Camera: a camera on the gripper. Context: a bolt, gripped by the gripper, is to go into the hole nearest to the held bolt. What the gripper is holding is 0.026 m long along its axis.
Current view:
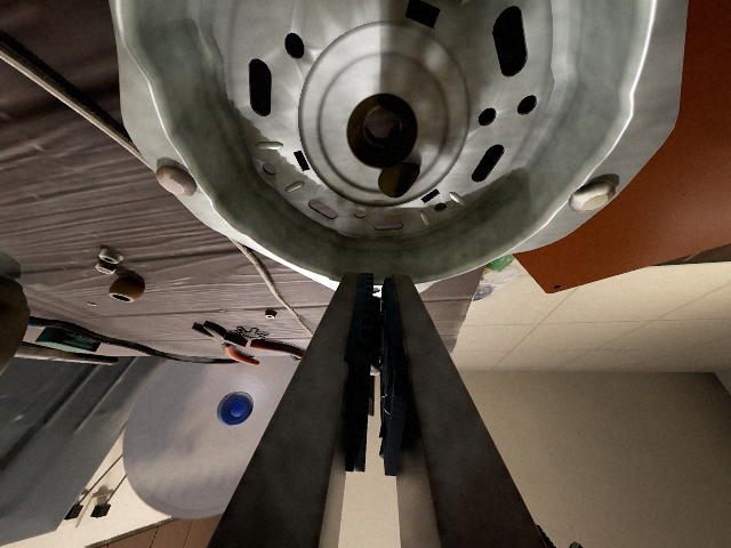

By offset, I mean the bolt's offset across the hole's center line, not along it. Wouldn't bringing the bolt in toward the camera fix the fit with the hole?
No
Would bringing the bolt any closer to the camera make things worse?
Yes
